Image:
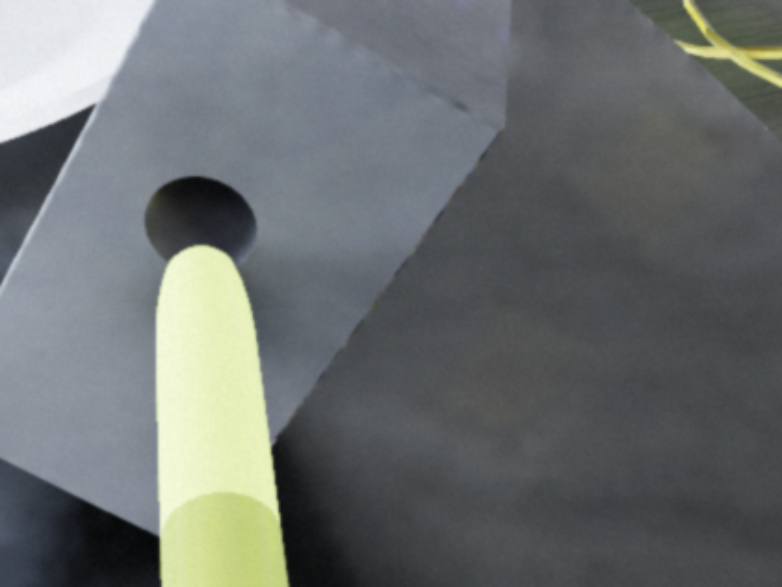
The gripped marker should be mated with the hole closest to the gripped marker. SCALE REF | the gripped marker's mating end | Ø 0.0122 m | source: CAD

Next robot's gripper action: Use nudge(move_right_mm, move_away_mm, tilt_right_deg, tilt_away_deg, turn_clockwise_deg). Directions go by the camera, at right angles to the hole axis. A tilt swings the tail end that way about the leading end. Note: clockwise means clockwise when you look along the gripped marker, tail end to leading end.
nudge(-1.9, -5.2, -12, 4, 0)
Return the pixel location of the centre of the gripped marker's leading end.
(200, 272)
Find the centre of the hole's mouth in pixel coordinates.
(200, 226)
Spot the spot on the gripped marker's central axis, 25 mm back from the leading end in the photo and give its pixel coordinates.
(209, 387)
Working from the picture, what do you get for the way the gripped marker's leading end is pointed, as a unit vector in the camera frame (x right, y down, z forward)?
[-0.08, -0.58, 0.81]
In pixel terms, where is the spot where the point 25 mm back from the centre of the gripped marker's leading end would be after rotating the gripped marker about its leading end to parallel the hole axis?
(162, 387)
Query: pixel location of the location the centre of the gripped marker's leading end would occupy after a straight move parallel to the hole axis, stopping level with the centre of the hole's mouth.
(203, 263)
